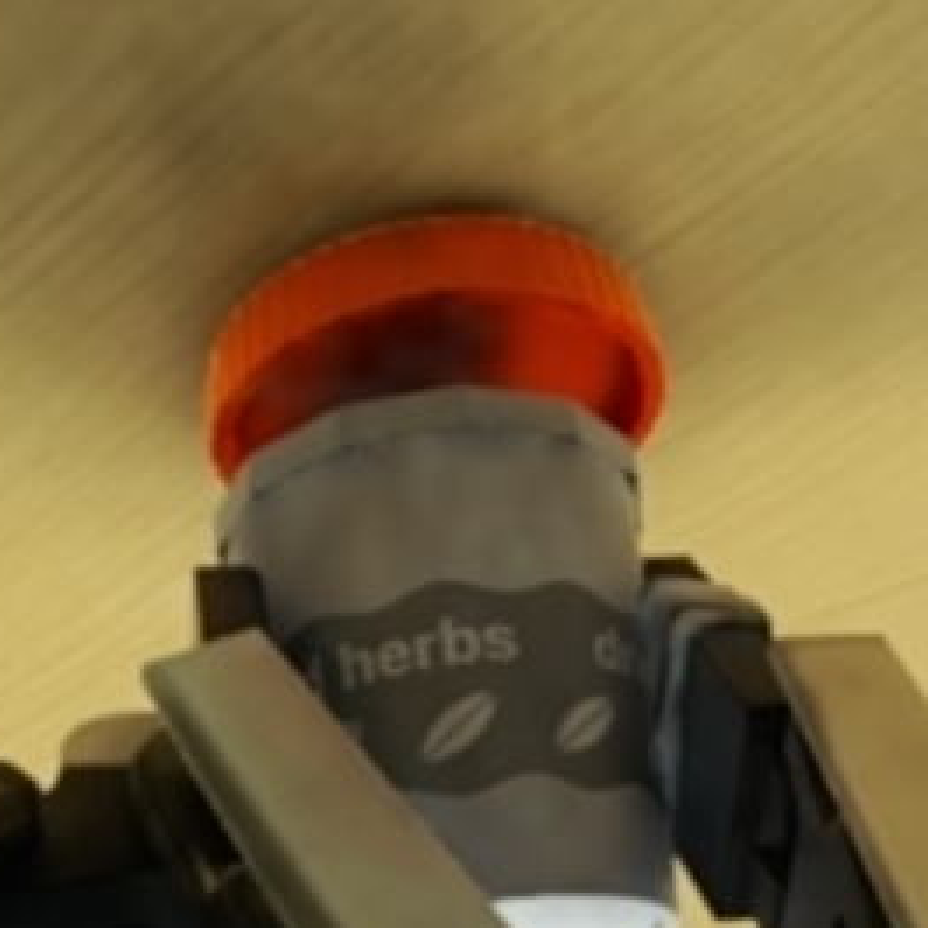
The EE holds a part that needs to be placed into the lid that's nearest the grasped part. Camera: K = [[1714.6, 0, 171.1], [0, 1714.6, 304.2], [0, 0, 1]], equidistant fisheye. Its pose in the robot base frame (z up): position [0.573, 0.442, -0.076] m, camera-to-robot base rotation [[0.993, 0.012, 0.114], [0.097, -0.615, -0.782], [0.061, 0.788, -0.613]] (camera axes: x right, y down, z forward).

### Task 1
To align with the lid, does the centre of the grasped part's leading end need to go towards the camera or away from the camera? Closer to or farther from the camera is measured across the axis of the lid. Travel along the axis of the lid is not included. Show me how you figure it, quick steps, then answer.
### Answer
Leading end at (428, 508), lid at (441, 430)
Gap along the axis ≈ 11.3 mm
Pushed straight in, it lands at (413, 420)
Its miss has a component of 14.5 px towards the camera
Scale that way ≈ 4.9 px/mm
Offset = 14.5 / 4.9 = 3.0 mm
Final answer: away

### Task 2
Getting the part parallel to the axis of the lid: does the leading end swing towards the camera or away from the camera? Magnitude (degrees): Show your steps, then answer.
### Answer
Leading end at (428, 508)
30 mm back along its center line: (464, 770)
If it were straight, that would be at (470, 769)
The difference has a component of 0.0 px towards the camera
At about 3.66 px/mm, that's 0.0 / 3.66 = 0.0 mm
Its rear end leans asin(0.0 / 30) = 0° that way
Final answer: 0°

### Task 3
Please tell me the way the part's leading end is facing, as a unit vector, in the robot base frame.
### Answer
[0.02, 0.01, -1.00]

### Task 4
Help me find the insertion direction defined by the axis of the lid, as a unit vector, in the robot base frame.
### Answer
[0.00, 0.00, -1.00]

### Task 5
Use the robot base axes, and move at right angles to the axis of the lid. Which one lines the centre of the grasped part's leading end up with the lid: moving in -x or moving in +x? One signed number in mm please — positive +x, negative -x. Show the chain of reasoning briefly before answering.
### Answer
Move right ≈ 2.8 mm, along [0.95, 0.31, 0.00]
Move away from the camera ≈ 3.0 mm, along [0.31, -0.95, 0.00]
x: 2.8 × 0.95 + 3.0 × 0.31 = 3.6 mm
Final answer: 3.6

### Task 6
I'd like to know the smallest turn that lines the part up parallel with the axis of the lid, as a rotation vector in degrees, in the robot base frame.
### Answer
[0, 1, 0]

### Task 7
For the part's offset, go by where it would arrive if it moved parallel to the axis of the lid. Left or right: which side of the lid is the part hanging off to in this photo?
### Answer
left

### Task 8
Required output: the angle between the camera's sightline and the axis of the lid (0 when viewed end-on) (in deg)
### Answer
58

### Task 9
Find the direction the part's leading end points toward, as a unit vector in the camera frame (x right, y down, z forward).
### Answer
[-0.04, -0.79, 0.61]
